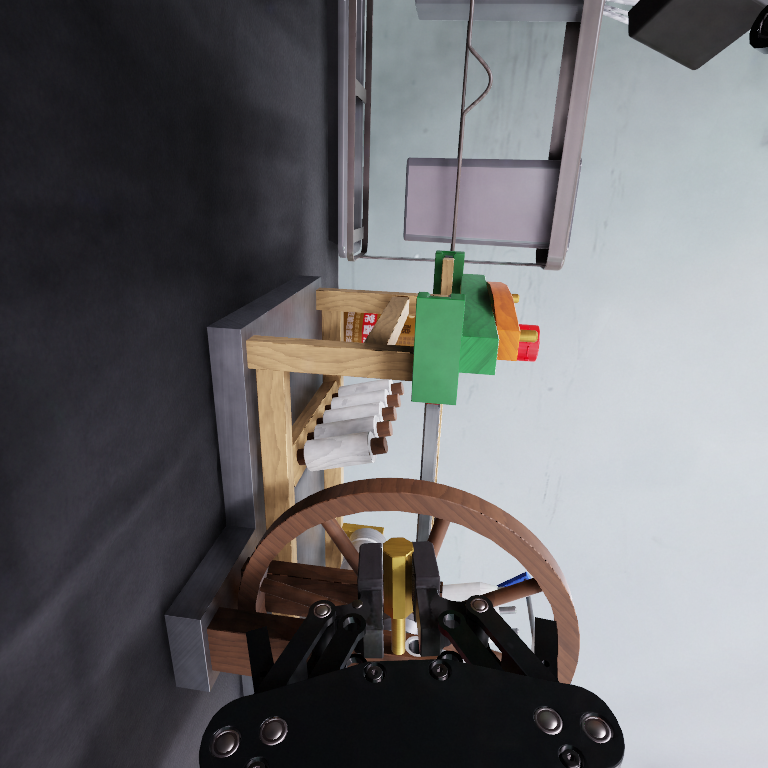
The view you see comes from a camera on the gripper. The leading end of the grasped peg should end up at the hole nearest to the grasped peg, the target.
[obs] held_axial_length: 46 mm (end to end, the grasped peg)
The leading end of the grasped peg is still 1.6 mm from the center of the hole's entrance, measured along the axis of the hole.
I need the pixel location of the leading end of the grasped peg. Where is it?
[398, 651]
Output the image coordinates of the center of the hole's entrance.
[417, 646]
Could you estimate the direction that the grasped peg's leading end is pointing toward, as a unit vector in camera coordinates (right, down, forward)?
[0.01, 0.93, 0.36]
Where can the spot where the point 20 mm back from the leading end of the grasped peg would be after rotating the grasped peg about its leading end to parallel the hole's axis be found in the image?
[399, 607]
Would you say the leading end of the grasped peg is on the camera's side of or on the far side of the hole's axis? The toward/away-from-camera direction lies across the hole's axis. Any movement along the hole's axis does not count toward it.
camera's side
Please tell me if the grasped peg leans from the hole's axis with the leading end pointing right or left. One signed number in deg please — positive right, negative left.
+0.9
